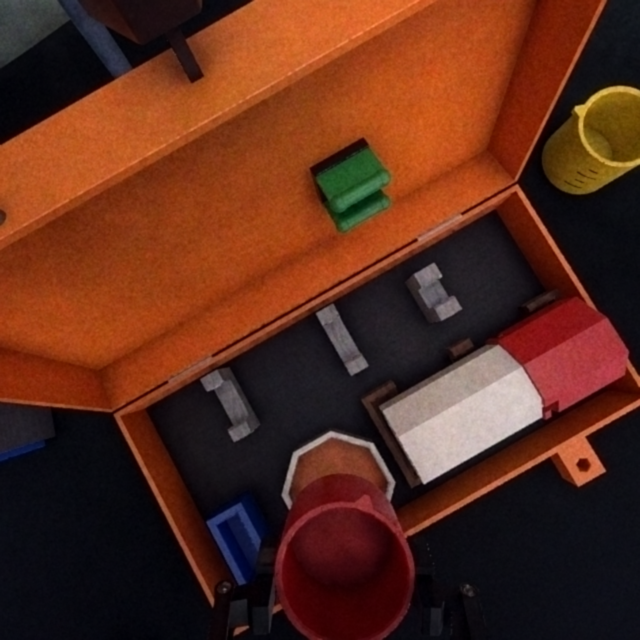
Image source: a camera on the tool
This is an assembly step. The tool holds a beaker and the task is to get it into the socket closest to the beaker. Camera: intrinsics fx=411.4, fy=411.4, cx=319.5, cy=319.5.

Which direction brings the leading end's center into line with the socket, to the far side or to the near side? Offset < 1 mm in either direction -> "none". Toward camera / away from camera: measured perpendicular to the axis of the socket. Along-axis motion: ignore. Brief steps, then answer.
Leading end at (341, 530), socket at (338, 489)
Gap along the axis ≈ 50.9 mm
Pushed straight in, it lands at (340, 494)
Its miss has a component of 5.3 px to the far side
Scale that way ≈ 1.65 px/mm
Offset = 5.3 / 1.65 = 3.2 mm
Final answer: Near side

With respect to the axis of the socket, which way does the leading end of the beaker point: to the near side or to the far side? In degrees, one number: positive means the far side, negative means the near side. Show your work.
If it were straight, the beaker would be seen about 23° from end-on
It's seen about 22° from end-on
Its rear end leans 23 - 22 = 1° to the near side, so its leading end points to the far side
Final answer: 1
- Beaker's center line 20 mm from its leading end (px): (342, 549)
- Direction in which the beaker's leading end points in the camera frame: [0.03, 0.10, 1.00]
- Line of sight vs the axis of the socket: 19 degrees
